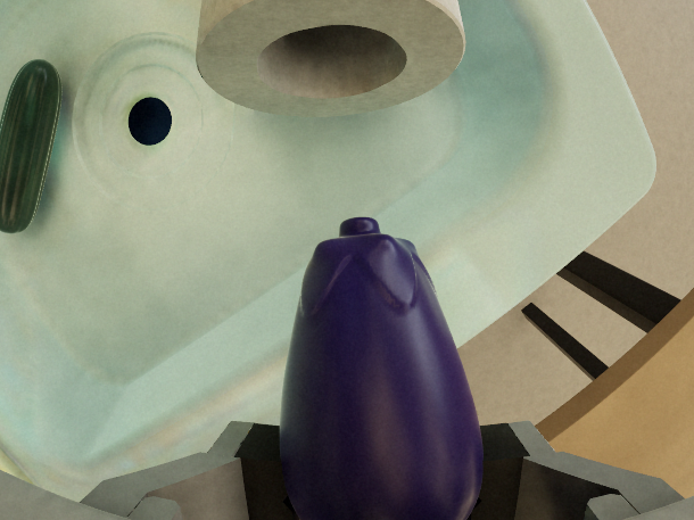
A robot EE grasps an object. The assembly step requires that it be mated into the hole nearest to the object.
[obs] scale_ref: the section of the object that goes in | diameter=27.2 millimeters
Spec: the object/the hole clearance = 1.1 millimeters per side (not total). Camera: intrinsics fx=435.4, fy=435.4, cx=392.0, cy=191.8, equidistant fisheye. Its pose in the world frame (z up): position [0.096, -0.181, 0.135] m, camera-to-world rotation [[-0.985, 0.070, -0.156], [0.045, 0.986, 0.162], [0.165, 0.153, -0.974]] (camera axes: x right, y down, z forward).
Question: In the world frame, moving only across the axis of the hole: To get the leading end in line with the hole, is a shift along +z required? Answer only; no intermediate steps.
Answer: yes

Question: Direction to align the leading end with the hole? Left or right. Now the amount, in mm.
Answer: left, 2.9 mm

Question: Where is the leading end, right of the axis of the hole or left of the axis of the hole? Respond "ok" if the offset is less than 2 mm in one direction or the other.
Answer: right

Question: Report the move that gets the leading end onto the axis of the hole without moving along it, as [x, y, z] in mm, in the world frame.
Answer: [3.1, -1.0, 2.5]

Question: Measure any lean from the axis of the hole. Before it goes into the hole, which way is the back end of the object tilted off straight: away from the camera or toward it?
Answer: The back end is tilted 3° toward the camera.

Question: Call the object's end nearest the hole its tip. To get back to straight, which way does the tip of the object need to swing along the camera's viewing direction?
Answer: Toward the camera

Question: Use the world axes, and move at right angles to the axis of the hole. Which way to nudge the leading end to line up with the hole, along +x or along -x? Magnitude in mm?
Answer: +x, 3.1 mm

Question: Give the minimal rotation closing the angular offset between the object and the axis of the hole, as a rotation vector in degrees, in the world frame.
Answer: [-3, 0, 0]

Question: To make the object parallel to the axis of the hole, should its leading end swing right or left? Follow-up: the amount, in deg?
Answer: 0 degrees

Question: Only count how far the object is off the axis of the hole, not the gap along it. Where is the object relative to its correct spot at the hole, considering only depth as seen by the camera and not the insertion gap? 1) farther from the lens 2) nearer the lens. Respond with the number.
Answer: 1

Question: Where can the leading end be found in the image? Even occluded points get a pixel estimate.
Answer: (358, 218)

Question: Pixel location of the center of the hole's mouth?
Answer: (331, 67)

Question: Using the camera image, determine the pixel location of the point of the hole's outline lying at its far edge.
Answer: (334, 98)

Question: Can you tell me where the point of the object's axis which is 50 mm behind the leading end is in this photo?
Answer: (386, 485)

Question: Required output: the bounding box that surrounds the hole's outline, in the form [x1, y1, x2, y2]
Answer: [257, 24, 406, 98]

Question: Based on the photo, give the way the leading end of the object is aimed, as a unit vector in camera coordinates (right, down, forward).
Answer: [-0.10, -0.96, 0.26]

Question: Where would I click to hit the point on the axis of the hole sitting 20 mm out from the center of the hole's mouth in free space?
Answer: (337, 165)

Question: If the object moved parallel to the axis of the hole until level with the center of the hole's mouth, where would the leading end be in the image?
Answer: (346, 72)

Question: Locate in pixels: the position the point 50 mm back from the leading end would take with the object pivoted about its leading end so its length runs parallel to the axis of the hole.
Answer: (386, 479)
